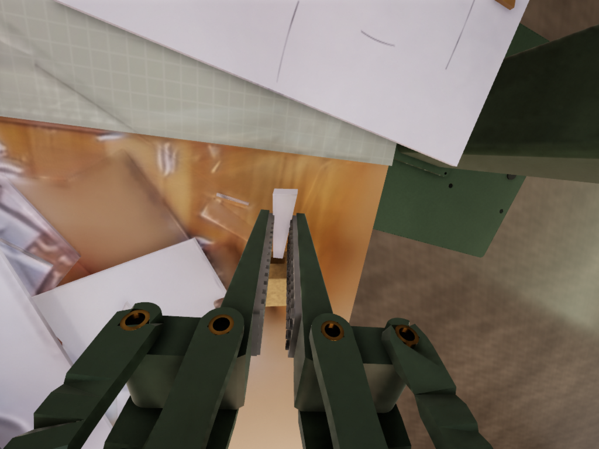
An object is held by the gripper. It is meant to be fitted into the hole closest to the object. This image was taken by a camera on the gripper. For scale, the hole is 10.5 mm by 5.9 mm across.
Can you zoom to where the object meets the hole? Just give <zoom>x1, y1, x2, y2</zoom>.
<zoom>230, 190, 330, 290</zoom>
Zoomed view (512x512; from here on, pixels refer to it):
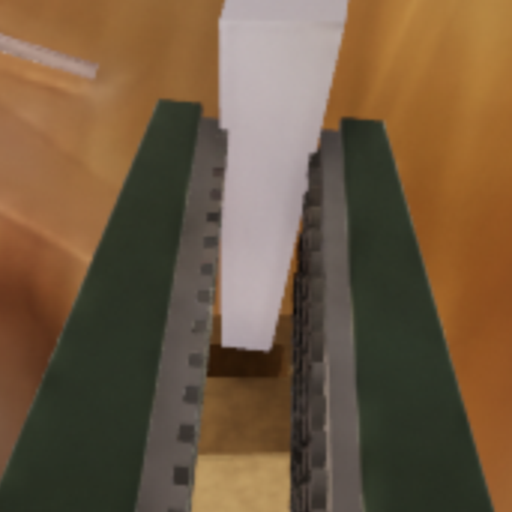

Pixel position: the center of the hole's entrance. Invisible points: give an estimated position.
(245, 361)

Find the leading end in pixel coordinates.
(247, 337)

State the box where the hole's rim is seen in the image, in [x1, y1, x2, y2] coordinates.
[204, 344, 287, 378]

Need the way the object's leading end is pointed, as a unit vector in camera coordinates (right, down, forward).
[-0.12, 0.66, 0.74]

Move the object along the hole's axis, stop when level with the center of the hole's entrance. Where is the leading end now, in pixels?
(245, 362)

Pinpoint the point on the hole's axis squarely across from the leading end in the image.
(248, 335)

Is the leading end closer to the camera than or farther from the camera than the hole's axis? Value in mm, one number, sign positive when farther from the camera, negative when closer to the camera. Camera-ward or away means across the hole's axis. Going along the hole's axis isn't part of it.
0

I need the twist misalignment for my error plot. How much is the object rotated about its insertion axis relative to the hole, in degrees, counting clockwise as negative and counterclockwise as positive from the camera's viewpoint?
-11.7°

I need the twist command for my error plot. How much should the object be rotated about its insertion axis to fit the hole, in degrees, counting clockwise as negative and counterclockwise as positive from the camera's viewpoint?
11.7°

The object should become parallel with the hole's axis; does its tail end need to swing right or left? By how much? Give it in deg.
Right, 0.5°

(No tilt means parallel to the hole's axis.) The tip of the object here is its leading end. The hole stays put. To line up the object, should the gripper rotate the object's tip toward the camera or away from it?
Rotate the tip 10.6° toward the camera.

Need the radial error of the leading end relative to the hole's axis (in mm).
0 mm
